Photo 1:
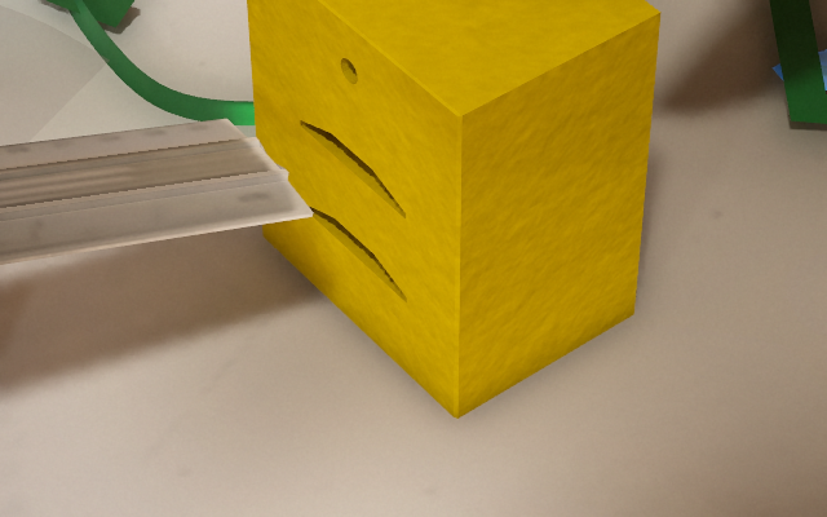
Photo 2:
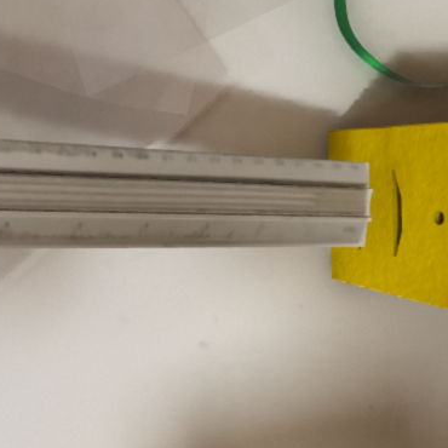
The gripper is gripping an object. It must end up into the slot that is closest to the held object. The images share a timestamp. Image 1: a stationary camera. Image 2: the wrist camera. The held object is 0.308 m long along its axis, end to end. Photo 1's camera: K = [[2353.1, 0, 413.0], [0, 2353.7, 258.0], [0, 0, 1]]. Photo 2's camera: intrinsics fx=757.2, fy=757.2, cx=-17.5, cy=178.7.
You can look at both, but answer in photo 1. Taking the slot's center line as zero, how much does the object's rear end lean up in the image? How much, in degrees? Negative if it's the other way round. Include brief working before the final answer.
Leading end at [270, 161]
50 mm back along its center line: [32, 193]
If it were straight, that would be at [40, 278]
The difference has a component of 77.8 px up in the image
At about 5.69 px/mm, that's 77.8 / 5.69 = 13.7 mm
Its rear end leans asin(13.7 / 50) = 16° that way, so its leading end points down in the image
Final answer: +16
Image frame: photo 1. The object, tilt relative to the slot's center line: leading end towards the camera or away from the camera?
away
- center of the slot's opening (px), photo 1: [351, 161]
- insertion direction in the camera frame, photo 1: [0.79, -0.43, 0.43]
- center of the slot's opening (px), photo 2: [397, 213]
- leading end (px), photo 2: [368, 204]
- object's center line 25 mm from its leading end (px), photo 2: [321, 203]
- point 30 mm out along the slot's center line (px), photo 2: [324, 217]
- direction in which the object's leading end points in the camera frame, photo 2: [0.90, 0.03, 0.43]
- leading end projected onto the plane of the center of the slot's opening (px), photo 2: [406, 203]
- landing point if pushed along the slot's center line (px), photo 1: [337, 127]
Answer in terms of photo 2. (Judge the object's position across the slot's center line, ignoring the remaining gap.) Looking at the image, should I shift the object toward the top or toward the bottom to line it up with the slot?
Shift it toward the bottom of the image.
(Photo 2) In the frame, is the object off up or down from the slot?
up
